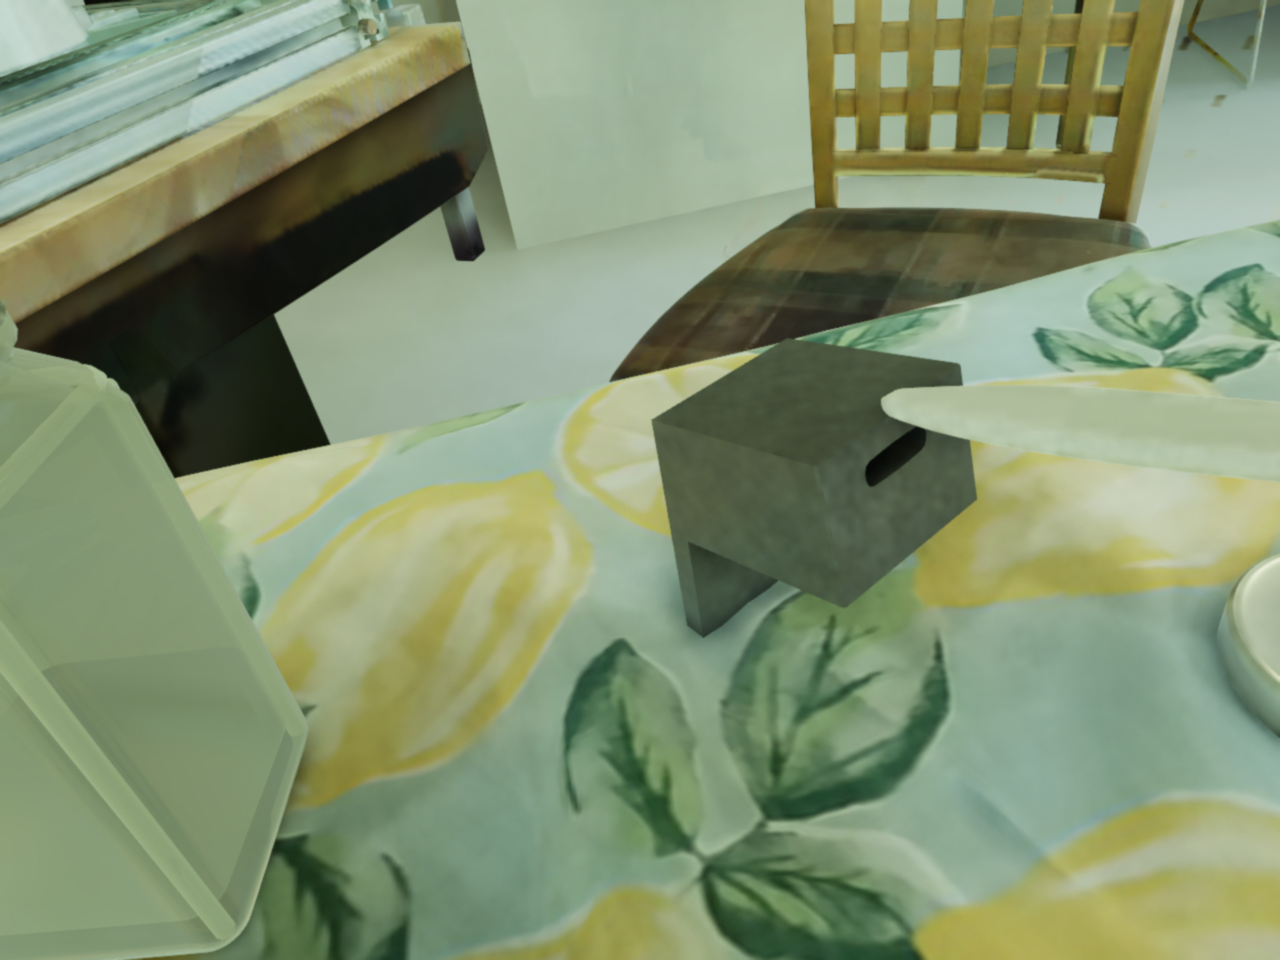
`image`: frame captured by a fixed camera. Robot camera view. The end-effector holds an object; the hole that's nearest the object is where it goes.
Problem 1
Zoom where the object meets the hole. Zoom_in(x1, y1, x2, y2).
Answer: zoom_in(710, 160, 1220, 670)
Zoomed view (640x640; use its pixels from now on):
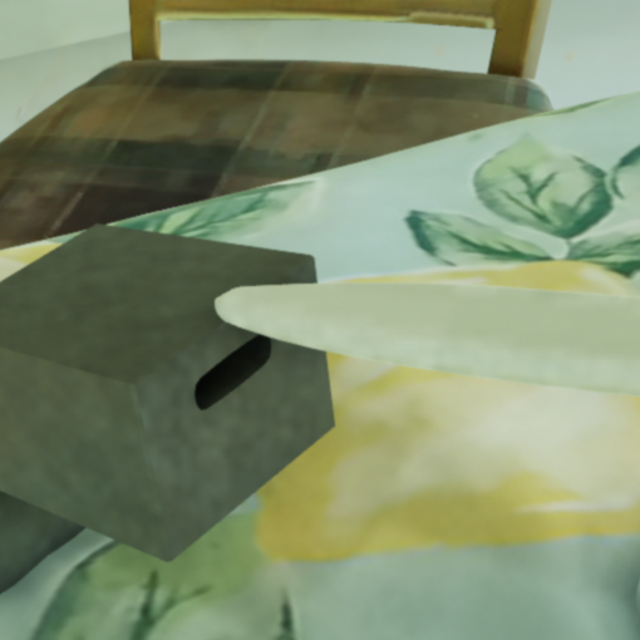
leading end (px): (217,302)
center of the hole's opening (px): (234,370)
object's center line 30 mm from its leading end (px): (514,335)
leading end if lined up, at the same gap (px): (242,372)
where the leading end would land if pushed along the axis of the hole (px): (209,300)

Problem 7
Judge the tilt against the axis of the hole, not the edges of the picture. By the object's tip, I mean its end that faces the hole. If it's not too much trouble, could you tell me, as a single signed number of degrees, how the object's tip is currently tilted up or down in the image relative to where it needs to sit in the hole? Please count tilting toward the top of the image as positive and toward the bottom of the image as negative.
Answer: -4°

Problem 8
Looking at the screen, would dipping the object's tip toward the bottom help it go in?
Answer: No

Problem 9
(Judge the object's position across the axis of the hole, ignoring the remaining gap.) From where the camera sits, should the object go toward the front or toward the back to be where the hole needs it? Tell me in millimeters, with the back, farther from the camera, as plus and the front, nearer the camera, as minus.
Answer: +7.2 mm

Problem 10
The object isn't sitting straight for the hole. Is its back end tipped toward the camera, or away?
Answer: Away

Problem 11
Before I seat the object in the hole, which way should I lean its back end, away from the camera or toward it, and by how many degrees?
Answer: Toward the camera, by 4 degrees.
